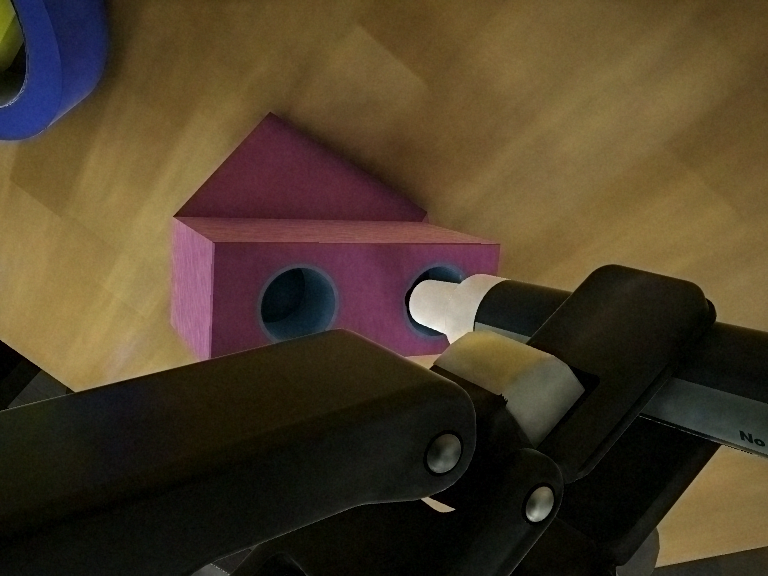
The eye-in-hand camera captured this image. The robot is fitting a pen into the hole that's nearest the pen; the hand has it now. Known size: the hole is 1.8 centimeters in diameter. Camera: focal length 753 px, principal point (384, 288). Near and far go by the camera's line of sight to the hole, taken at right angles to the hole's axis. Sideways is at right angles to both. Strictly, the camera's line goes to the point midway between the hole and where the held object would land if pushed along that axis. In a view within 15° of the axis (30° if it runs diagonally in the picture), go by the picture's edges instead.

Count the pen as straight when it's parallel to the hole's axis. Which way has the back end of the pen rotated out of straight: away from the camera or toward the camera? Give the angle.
Away from the camera, 8°
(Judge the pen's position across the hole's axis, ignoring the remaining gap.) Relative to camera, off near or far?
Near
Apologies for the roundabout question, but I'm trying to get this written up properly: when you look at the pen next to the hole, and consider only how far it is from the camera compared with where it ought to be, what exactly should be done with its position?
Move it farther from the camera
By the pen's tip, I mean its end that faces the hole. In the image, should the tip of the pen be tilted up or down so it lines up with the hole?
up
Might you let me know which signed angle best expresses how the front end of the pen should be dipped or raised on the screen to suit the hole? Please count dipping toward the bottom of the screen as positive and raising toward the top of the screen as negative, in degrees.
-6°
